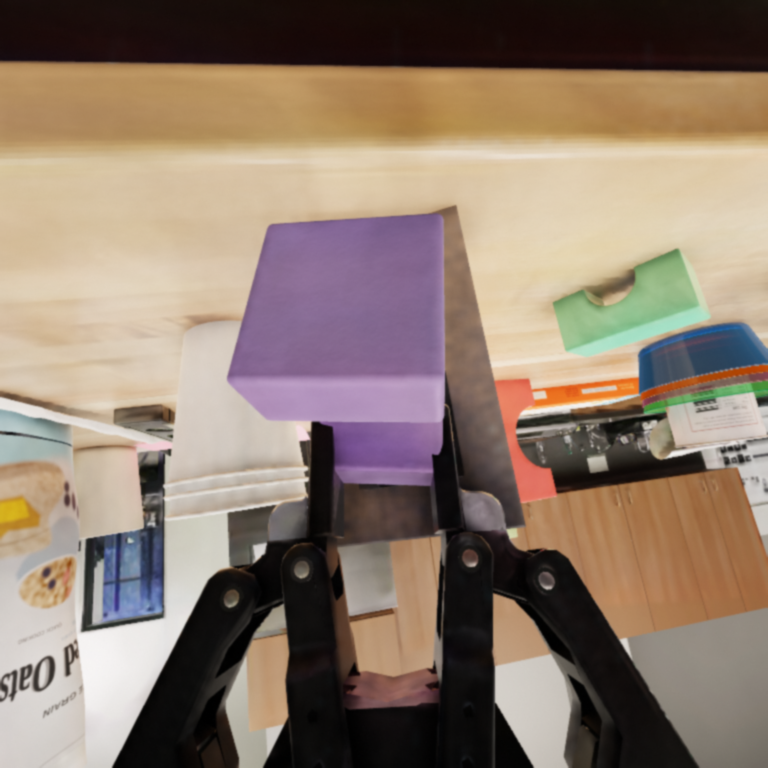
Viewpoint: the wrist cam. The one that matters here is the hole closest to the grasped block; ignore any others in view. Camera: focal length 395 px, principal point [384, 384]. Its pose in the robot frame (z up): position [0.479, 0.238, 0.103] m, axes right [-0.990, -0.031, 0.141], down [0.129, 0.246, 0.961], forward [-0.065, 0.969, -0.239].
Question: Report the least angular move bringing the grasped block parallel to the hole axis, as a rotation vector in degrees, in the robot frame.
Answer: [-13, -4, 11]
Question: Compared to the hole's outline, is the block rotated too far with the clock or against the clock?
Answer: with
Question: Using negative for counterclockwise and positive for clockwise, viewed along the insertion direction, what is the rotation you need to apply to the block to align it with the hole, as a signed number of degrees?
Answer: -8.7°
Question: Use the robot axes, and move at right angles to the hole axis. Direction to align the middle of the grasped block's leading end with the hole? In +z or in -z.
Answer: -z
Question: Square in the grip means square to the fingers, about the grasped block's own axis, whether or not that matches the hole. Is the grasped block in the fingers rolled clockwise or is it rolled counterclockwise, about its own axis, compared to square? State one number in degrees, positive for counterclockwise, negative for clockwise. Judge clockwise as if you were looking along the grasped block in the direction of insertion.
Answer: -5.9
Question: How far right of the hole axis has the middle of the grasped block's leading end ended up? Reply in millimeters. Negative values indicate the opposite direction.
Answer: -2.8
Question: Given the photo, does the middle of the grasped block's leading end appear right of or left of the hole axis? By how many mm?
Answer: Left, 2.8 mm
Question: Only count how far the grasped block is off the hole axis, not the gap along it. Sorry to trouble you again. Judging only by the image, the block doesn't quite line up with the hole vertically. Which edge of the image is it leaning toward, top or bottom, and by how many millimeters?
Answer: Bottom, 1.1 mm
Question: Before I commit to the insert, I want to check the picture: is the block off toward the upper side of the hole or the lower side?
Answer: It's off toward the lower side in the picture.
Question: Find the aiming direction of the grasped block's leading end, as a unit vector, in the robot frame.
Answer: [-0.13, 0.96, 0.24]
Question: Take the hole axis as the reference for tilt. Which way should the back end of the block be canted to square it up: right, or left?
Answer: It should be canted left.
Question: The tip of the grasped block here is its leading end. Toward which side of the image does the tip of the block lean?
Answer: Left
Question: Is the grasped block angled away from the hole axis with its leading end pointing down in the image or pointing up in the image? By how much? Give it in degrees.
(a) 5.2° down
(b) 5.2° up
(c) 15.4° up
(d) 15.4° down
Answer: d
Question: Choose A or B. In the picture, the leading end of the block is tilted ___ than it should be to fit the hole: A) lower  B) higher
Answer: A
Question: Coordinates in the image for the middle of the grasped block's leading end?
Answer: [388, 430]
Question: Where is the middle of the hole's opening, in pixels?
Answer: [402, 428]
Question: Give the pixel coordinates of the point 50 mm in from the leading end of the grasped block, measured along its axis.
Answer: [364, 357]
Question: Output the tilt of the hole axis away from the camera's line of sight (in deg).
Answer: 14.5°
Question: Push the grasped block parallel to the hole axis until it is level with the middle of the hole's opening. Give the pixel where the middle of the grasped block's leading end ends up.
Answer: [394, 431]
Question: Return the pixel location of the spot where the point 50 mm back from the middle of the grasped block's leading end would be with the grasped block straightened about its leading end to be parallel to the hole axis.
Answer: [332, 412]
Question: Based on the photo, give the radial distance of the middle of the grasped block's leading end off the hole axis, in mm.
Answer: 3.0 mm
